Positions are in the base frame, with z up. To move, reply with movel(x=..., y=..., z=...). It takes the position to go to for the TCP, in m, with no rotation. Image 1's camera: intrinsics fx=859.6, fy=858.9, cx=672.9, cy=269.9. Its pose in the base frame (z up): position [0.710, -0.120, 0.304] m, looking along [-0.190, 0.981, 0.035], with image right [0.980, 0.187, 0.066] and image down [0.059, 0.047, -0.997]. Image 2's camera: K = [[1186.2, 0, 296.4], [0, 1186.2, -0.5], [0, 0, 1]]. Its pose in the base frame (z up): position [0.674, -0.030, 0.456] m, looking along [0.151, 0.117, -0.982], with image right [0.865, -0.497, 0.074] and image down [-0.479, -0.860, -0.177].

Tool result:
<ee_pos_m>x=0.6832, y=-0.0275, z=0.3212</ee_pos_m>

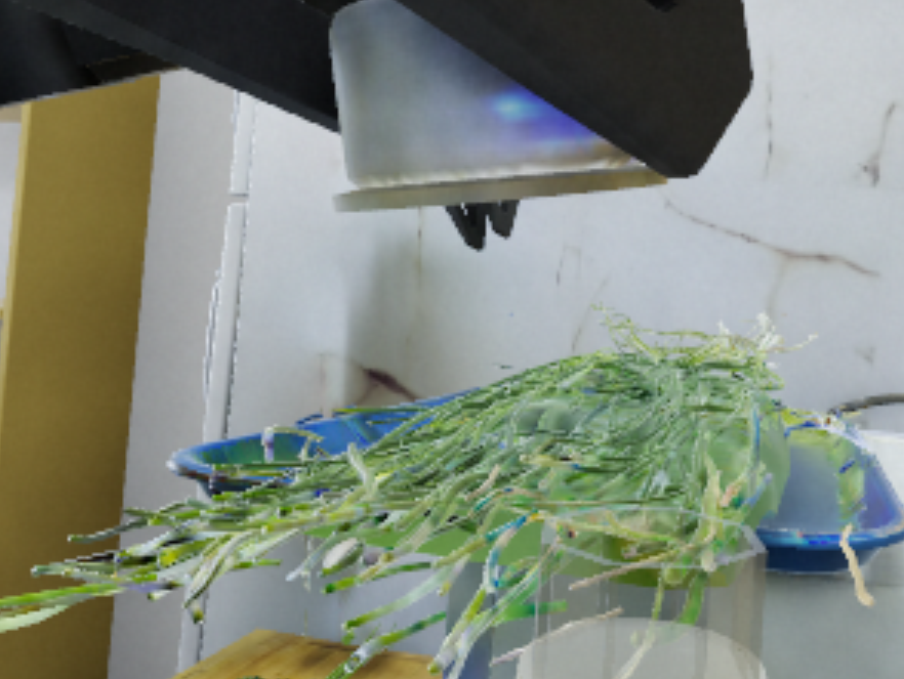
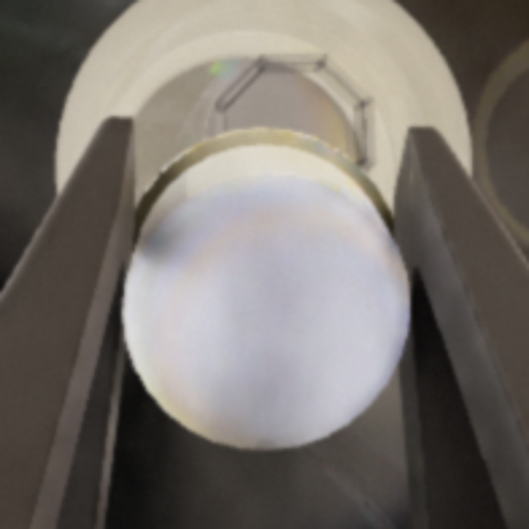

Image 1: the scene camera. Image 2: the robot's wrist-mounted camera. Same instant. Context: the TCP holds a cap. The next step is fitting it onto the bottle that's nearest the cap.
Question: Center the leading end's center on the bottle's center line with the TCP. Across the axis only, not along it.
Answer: movel(x=0.6979, y=-0.0151, z=0.3212)

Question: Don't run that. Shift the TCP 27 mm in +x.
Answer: movel(x=0.7102, y=-0.0275, z=0.3212)
